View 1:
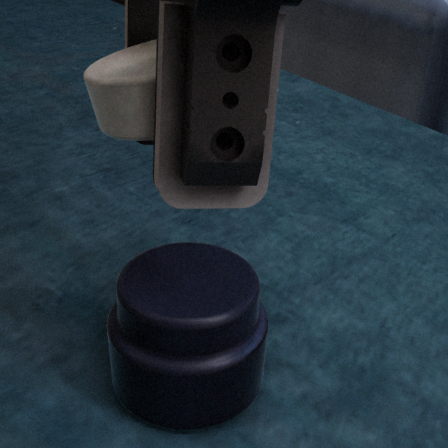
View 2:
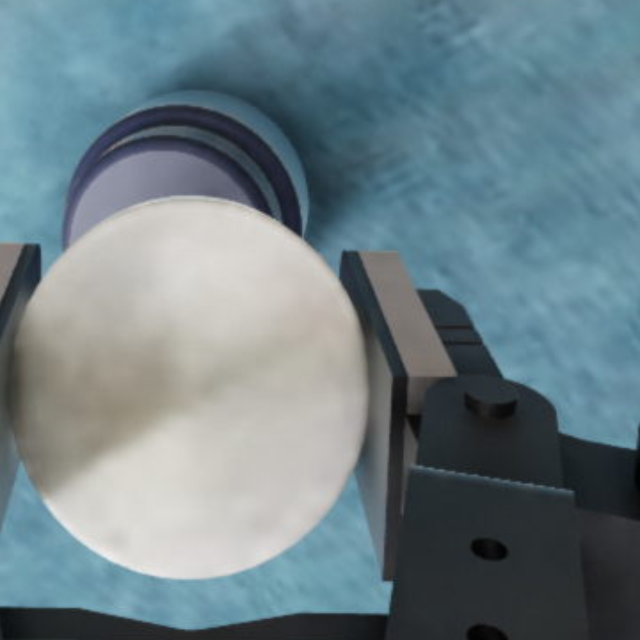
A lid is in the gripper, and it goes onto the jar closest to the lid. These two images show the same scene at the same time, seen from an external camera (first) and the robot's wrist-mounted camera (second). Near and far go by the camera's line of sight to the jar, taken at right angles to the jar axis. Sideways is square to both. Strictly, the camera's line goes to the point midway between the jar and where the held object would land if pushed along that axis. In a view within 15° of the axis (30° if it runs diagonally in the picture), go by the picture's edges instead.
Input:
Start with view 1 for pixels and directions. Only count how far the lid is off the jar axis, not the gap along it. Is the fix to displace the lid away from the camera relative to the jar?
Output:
No
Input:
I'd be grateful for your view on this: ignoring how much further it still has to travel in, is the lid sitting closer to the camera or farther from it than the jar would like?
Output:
farther
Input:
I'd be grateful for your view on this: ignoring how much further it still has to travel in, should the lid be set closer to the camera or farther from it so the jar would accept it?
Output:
closer
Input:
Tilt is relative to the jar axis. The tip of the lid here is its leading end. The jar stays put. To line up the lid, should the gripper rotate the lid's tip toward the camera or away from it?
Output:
Rotate the tip 7° away from the camera.
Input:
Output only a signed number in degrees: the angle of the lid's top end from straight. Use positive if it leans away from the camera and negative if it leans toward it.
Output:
7
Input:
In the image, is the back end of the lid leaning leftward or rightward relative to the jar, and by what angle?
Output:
Leftward, 14°
